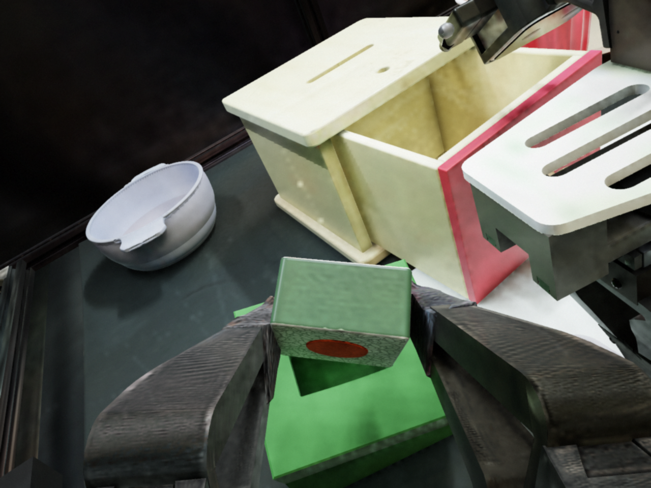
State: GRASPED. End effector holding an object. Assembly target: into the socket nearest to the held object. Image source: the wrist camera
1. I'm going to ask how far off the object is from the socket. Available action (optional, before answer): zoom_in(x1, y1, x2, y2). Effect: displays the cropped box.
zoom_in(260, 250, 440, 430)
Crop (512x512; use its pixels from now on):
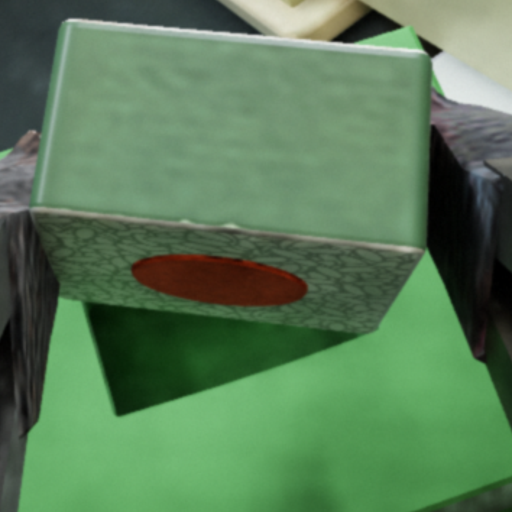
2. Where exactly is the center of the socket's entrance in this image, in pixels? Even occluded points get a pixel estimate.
(224, 296)
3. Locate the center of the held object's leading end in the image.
(223, 228)
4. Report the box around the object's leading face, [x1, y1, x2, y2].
[56, 128, 383, 336]
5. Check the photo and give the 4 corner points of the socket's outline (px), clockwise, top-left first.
(70, 263), (324, 181), (384, 330), (115, 421)
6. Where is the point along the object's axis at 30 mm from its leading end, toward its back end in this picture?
(227, 149)
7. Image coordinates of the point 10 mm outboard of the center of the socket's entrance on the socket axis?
(223, 274)
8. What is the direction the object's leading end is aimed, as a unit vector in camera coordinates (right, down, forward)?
[0.01, 0.43, 0.90]
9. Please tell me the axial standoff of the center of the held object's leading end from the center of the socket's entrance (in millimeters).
29.5 mm
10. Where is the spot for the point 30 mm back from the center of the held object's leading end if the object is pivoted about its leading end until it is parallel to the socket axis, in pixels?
(220, 129)
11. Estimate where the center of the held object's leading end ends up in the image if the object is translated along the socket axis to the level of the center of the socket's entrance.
(225, 298)
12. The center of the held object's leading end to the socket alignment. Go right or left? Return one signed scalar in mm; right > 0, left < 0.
-0.1
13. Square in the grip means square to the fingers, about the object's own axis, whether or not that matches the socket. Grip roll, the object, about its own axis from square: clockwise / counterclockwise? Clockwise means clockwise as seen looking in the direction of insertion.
clockwise
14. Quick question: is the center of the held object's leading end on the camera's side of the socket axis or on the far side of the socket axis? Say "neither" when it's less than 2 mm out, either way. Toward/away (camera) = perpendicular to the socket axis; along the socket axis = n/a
neither
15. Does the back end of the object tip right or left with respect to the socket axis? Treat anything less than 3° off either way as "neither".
neither
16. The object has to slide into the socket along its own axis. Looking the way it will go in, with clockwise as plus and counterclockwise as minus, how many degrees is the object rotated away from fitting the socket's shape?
+24°
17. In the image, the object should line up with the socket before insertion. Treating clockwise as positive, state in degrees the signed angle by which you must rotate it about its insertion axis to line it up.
-24°
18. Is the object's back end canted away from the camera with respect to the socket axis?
no
